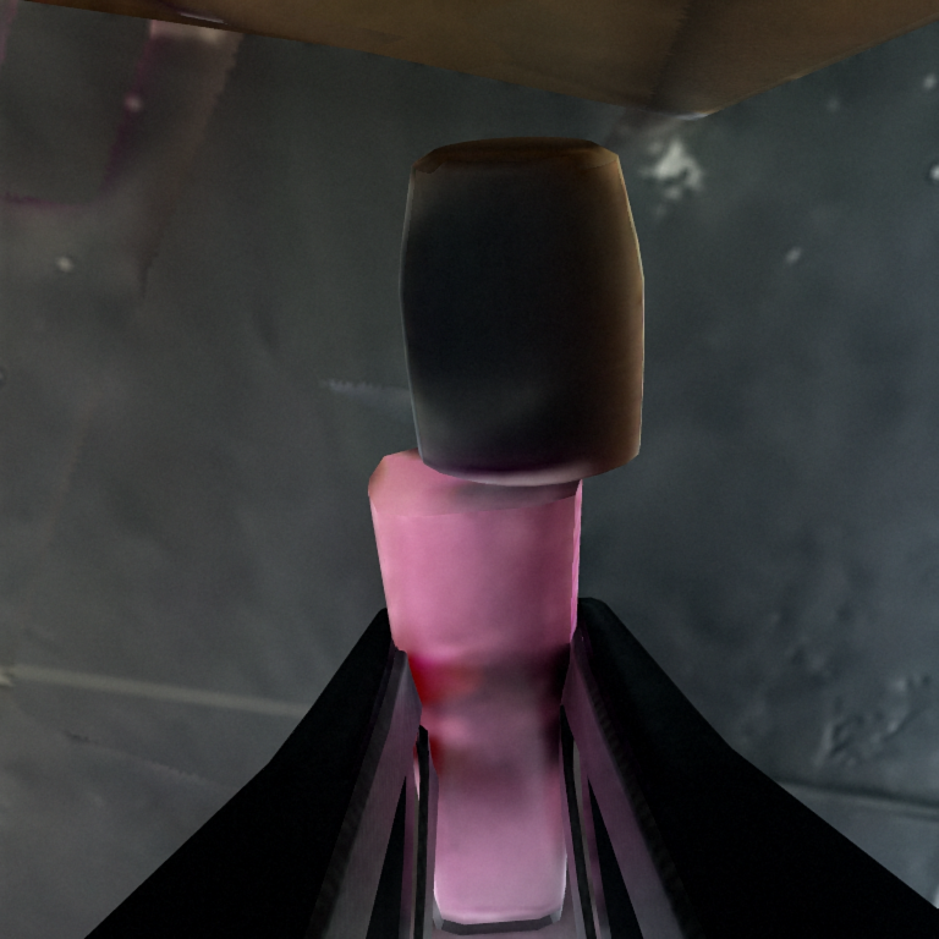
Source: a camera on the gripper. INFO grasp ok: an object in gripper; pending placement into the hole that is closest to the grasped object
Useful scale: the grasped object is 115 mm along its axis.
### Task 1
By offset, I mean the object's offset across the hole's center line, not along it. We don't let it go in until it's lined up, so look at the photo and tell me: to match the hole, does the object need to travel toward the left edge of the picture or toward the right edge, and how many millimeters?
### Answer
Toward the left edge, 0.6 mm

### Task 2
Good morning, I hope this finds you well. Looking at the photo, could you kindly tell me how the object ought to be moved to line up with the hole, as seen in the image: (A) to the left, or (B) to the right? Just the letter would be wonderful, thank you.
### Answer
A

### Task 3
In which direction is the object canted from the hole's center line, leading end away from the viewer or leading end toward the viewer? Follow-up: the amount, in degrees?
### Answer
5° toward

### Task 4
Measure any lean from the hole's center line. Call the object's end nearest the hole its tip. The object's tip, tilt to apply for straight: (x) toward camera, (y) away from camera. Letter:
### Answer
y

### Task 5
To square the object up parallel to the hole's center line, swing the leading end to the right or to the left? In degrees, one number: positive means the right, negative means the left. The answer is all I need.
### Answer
-1

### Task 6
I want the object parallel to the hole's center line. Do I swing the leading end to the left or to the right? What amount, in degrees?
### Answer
1° left

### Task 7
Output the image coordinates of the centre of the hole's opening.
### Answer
(496, 889)

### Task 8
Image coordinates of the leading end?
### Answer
(499, 887)

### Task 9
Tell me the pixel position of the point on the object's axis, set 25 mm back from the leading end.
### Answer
(494, 805)

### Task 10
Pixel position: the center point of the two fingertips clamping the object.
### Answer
(485, 648)

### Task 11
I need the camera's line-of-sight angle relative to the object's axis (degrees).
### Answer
24

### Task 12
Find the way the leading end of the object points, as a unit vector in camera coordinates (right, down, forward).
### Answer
[0.05, 0.77, 0.63]

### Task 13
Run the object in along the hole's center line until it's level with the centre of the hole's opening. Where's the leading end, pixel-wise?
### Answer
(499, 889)
